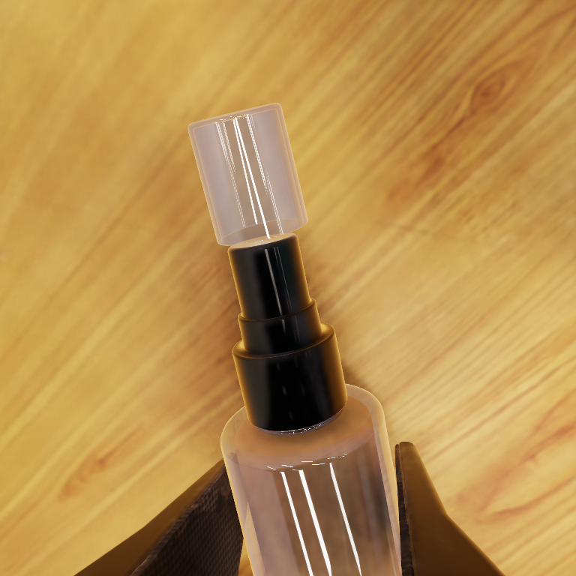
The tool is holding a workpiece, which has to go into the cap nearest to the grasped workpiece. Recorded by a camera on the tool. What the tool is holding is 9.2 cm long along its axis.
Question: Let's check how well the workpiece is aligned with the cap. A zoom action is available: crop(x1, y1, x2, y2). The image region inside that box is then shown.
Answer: crop(120, 120, 470, 470)
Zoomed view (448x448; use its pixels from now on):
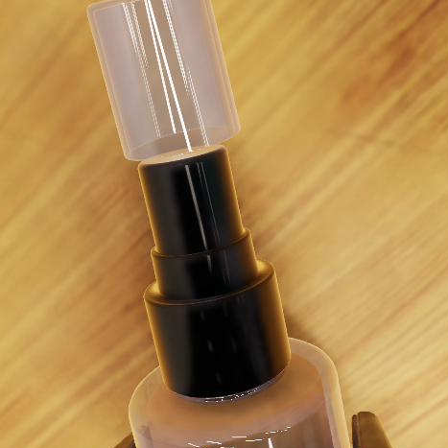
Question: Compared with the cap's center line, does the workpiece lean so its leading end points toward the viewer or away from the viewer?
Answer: away
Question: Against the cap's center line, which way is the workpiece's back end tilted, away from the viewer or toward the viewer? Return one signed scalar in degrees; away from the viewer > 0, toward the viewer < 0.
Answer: -5
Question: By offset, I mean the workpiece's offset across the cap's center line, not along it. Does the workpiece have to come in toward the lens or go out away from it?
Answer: out
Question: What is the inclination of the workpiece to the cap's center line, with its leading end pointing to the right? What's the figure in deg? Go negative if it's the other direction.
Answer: +2
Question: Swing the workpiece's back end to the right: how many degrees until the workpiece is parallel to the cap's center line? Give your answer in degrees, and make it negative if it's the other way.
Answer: +2
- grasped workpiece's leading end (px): [181, 153]
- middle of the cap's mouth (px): [182, 142]
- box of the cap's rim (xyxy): [130, 126, 235, 159]
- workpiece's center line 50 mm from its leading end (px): [240, 429]
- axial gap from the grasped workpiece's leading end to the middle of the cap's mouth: 1.4 mm
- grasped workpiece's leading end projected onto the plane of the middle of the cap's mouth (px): [179, 145]
